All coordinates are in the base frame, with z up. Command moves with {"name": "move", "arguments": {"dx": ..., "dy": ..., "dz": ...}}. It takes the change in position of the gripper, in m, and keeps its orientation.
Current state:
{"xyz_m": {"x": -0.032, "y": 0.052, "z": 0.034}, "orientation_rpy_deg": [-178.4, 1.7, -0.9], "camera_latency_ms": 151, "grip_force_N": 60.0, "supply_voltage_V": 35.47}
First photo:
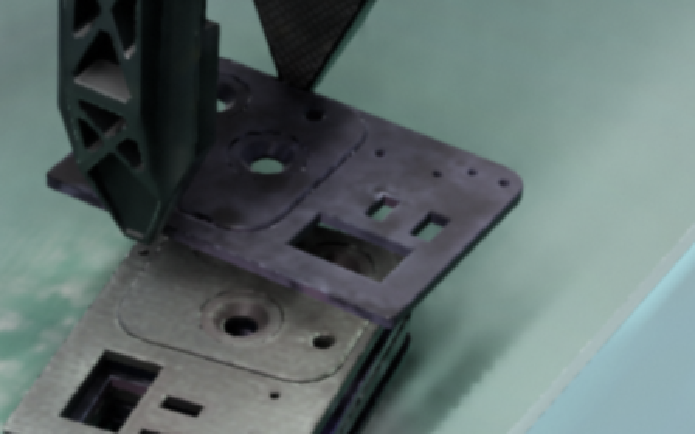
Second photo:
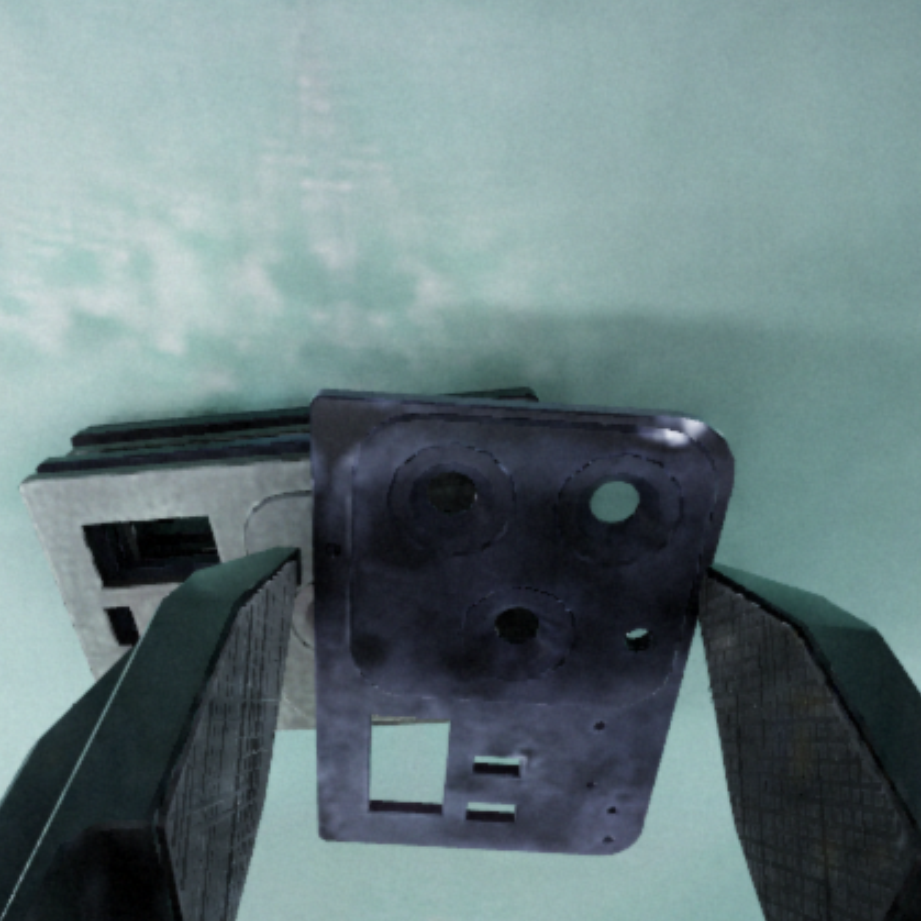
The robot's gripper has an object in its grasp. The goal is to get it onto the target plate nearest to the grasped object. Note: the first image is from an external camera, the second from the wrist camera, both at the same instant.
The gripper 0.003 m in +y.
{"name": "move", "arguments": {"dx": 0.000, "dy": 0.003, "dz": 0.000}}
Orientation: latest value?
[-178.4, 1.7, -0.9]
